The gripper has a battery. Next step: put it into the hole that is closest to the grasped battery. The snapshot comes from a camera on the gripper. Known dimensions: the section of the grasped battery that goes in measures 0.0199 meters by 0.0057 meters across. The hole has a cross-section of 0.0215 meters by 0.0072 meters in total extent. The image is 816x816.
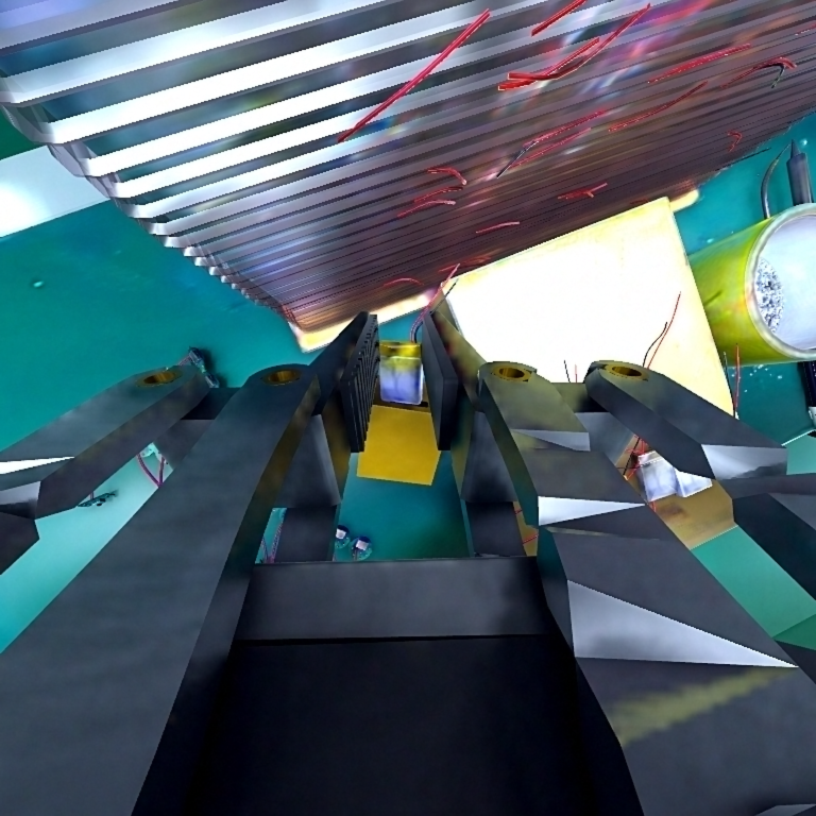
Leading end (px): [401, 400]
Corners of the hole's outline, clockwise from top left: [387, 395], [427, 401], [429, 408], [386, 401]
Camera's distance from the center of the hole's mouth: 12.7 cm
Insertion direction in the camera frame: [-0.17, 0.88, 0.45]
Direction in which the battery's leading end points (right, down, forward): [0.01, 0.88, 0.48]
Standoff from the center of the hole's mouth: 1.7 mm
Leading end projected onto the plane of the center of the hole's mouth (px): [401, 403]
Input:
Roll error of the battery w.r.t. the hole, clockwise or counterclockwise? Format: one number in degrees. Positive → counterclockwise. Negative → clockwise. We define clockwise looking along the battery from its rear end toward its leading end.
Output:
-14
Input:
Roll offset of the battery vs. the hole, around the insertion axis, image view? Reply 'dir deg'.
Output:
cw 14
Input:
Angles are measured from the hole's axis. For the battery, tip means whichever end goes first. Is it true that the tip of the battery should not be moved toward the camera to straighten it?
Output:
No
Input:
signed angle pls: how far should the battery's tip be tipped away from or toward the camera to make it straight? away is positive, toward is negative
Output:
-2°
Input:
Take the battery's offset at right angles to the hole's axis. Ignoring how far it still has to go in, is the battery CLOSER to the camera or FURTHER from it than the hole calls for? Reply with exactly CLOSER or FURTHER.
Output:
CLOSER
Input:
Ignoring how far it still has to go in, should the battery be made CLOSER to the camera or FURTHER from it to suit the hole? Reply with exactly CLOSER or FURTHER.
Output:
FURTHER
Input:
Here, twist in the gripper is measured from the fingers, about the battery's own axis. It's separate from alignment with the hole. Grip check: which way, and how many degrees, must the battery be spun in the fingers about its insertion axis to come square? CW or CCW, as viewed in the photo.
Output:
CCW 15°
